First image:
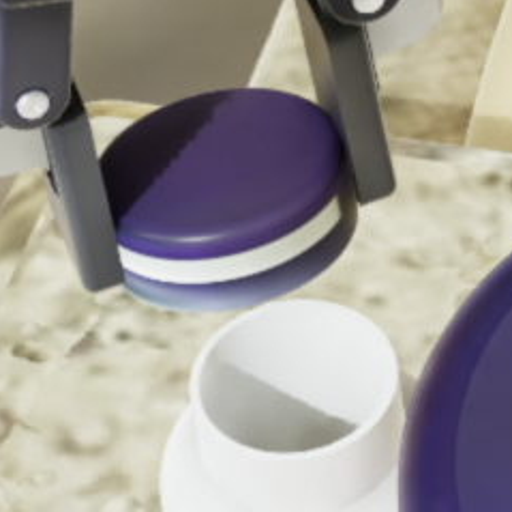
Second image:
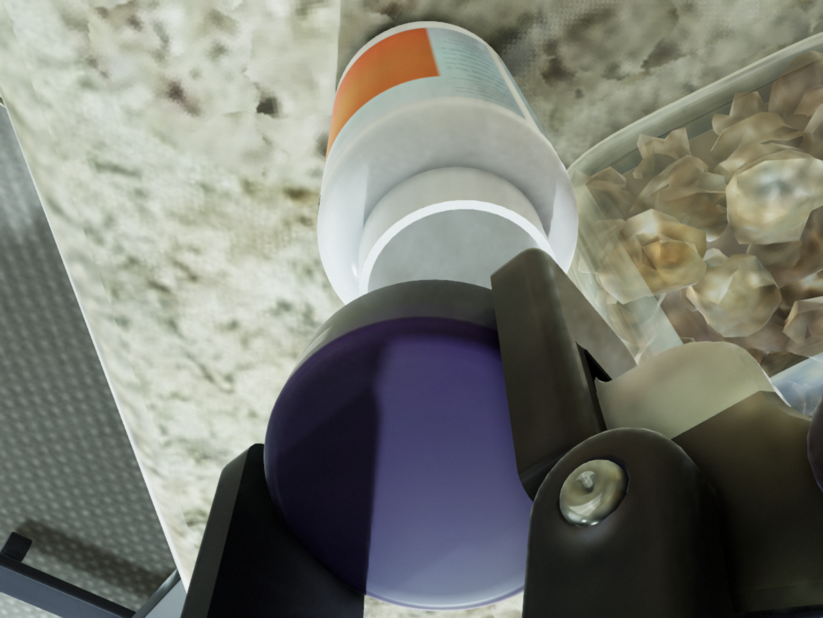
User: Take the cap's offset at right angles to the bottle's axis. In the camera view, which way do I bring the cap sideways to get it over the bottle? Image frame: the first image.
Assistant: To the right
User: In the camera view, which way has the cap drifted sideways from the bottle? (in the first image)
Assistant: To the left
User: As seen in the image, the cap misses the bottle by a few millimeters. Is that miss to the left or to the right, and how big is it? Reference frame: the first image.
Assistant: To the left, 5 mm
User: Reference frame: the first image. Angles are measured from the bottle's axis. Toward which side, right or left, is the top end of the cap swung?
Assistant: left
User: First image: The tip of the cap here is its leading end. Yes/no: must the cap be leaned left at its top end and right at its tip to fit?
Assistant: no
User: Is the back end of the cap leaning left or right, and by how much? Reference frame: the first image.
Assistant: Left, 3°
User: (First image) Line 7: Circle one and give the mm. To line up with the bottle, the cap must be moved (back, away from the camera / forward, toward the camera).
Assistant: Forward, toward the camera, 3 mm
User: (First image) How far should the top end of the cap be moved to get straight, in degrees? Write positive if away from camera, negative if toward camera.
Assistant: -11°
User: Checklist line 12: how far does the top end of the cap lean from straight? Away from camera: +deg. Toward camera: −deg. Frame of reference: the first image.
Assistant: 11°
